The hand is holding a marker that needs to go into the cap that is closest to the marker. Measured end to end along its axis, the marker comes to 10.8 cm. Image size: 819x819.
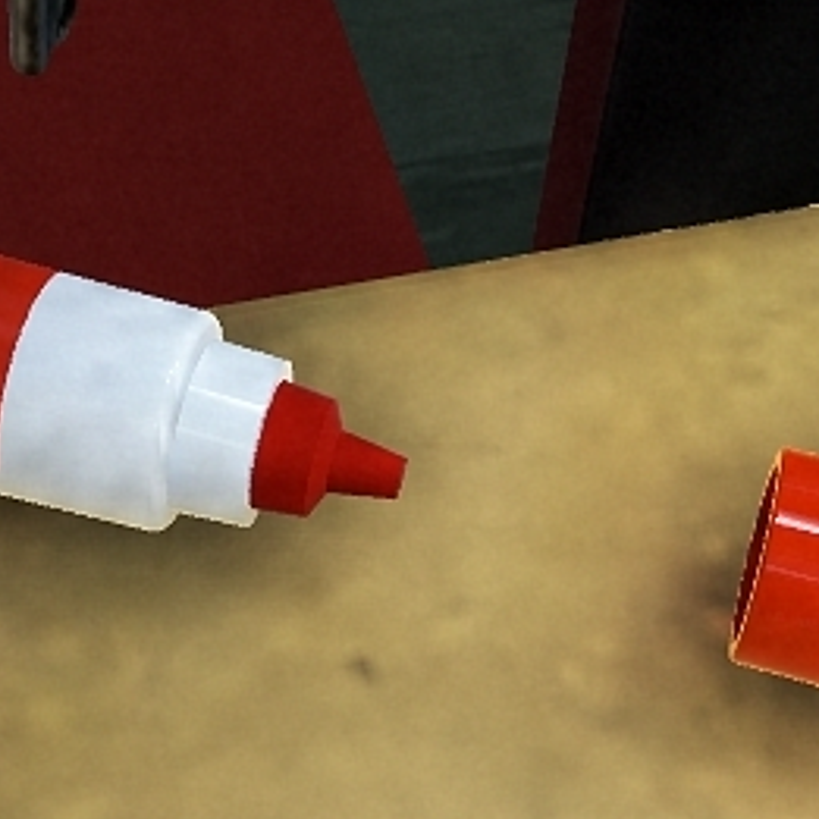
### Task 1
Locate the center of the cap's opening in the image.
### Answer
(754, 553)
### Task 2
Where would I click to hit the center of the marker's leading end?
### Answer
(401, 478)
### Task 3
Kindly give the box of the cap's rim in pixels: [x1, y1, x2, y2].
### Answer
[732, 465, 777, 641]
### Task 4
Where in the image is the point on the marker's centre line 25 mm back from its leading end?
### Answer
(67, 392)
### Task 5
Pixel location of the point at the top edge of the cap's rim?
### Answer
(776, 465)
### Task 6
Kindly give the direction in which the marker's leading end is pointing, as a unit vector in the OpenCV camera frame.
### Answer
[0.97, 0.25, 0.04]
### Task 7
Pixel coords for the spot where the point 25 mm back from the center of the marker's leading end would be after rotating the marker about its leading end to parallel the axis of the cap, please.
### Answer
(66, 397)
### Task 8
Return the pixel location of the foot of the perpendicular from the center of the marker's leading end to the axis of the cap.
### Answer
(406, 469)
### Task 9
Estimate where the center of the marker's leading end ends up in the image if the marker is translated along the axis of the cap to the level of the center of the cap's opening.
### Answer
(754, 563)
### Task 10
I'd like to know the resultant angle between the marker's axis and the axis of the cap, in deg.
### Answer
1°
